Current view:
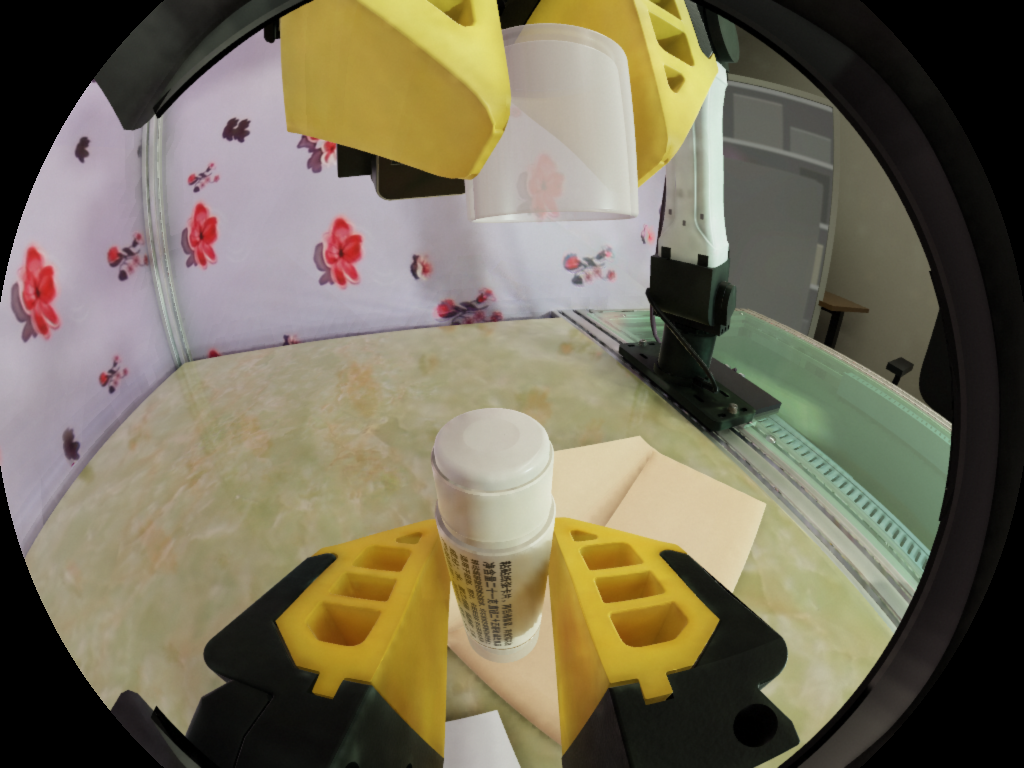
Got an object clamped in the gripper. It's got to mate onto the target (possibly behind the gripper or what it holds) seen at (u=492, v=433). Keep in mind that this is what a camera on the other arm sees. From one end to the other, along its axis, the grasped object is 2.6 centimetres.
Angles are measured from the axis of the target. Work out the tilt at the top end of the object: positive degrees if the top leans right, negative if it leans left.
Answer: -4°

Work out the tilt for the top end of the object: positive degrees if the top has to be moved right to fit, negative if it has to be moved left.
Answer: +4°

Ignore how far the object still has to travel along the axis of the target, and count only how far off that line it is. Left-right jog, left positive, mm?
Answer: 9.1 mm

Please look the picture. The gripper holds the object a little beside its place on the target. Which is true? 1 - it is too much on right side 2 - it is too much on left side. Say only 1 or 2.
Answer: 1

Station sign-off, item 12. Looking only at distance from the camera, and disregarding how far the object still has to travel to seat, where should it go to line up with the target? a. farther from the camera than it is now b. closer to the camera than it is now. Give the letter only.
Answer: b

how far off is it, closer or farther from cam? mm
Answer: farther, 4.4 mm

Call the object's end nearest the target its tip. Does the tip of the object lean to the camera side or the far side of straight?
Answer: It leans to the camera side, by 5°.

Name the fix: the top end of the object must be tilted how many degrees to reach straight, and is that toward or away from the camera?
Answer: 5 degrees toward the camera

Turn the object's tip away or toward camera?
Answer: away
